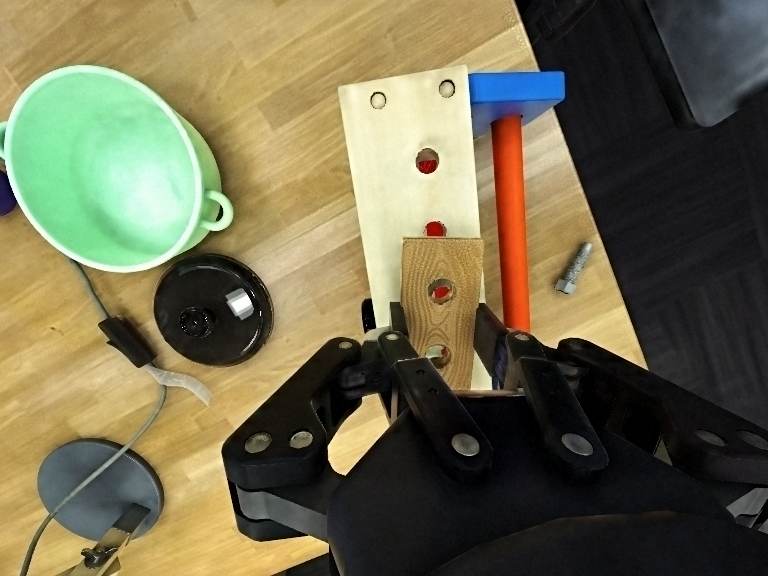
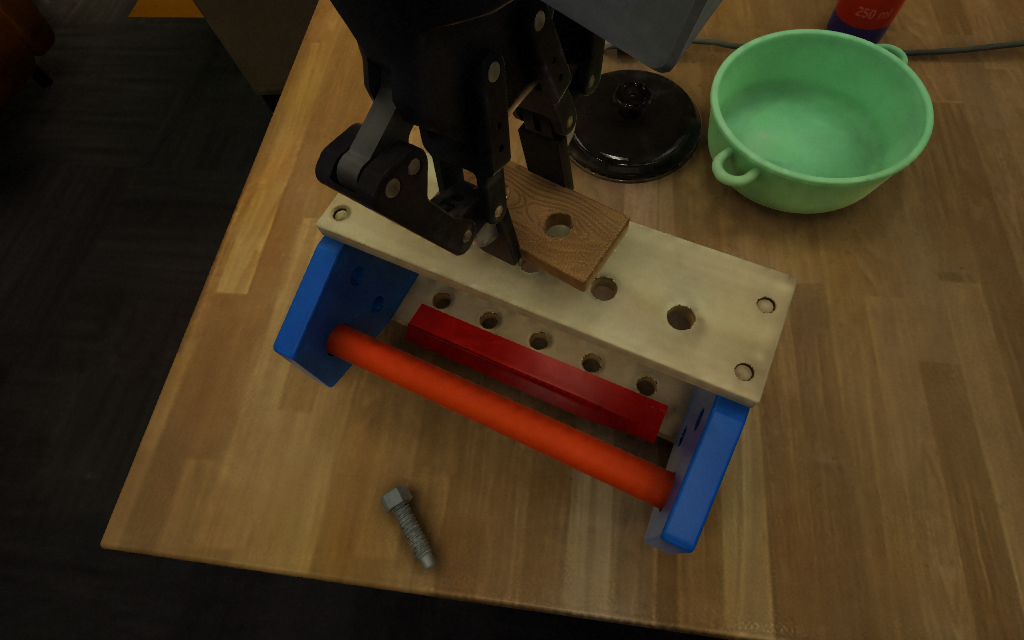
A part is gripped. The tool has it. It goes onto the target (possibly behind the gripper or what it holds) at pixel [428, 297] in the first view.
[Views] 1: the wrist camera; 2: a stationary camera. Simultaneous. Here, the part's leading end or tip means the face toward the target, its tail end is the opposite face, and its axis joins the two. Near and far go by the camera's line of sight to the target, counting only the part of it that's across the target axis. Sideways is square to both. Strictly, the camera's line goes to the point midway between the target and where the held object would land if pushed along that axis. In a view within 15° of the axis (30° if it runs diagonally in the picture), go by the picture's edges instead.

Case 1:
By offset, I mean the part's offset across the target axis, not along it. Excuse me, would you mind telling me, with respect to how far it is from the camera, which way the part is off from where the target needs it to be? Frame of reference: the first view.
Too far from the camera
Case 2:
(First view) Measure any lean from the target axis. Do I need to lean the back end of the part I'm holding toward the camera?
Yes.
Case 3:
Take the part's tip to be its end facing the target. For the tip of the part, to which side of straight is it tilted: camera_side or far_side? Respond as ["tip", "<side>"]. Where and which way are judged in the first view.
["tip", "camera_side"]
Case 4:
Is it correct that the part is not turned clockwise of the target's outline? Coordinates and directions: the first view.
No
